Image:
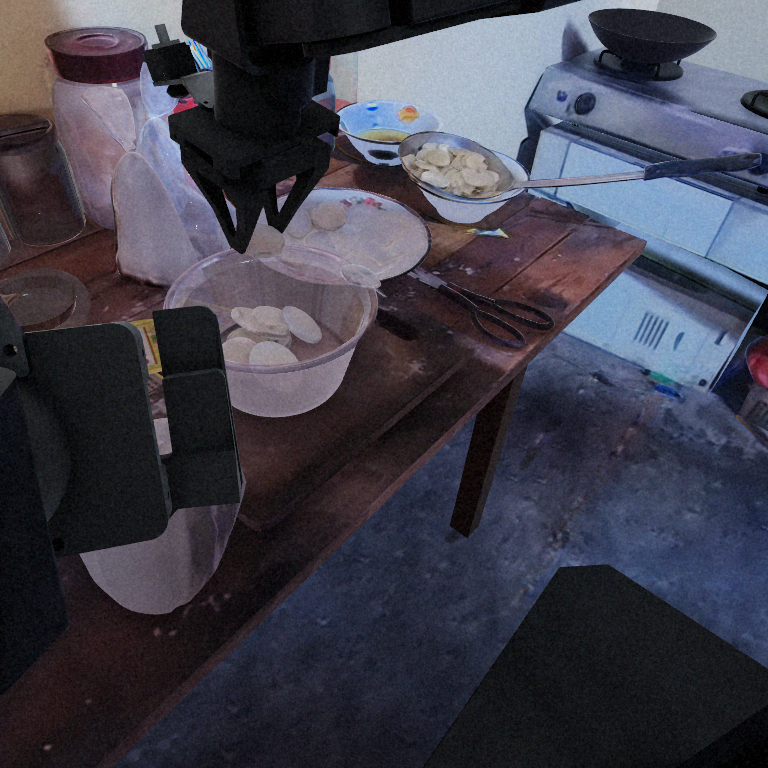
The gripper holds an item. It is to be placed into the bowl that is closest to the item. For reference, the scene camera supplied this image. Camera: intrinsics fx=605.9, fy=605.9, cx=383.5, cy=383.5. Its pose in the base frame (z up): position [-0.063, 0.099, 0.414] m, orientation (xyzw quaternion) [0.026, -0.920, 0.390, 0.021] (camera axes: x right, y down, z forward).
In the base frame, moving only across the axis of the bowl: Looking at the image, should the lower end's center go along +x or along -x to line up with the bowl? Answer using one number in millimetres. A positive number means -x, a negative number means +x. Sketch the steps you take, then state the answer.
Move right ≈ 7.3 mm, along [-0.98, -0.22, 0.00]
Move to the far side ≈ -7.3 mm, along [0.22, -0.98, 0.00]
x: 7.3 × -0.98 + -7.3 × 0.22 = -8.8 mm
Answer: 8.8
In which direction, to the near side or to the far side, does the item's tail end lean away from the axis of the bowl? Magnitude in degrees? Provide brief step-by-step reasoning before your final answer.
Lower end at (258, 242)
10 mm back along its center line: (259, 232)
If it were straight, that would be at (257, 231)
The difference has a component of 0.9 px to the near side
At about 0.66 px/mm, that's 0.9 / 0.66 = 1.4 mm
Its tail end leans asin(1.4 / 10) = 8° that way, so its lower end points to the far side
Answer: Near side, 8°
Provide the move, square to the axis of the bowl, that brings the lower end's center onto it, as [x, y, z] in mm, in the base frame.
[-8.8, 5.6, 0.0]
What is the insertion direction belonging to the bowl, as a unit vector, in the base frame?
[0.00, 0.00, -1.00]
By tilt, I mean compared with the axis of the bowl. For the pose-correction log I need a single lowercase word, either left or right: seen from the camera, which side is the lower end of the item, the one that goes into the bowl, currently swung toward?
left
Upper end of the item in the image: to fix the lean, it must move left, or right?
left
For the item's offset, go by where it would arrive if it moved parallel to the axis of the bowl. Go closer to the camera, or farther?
Closer.
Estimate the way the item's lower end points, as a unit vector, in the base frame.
[0.17, -0.10, -0.98]
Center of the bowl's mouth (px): (272, 297)
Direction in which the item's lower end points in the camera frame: [-0.23, 0.62, 0.75]
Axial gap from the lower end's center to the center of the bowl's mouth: 49.6 mm
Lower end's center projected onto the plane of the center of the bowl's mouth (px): (263, 293)
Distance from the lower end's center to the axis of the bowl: 10.4 mm
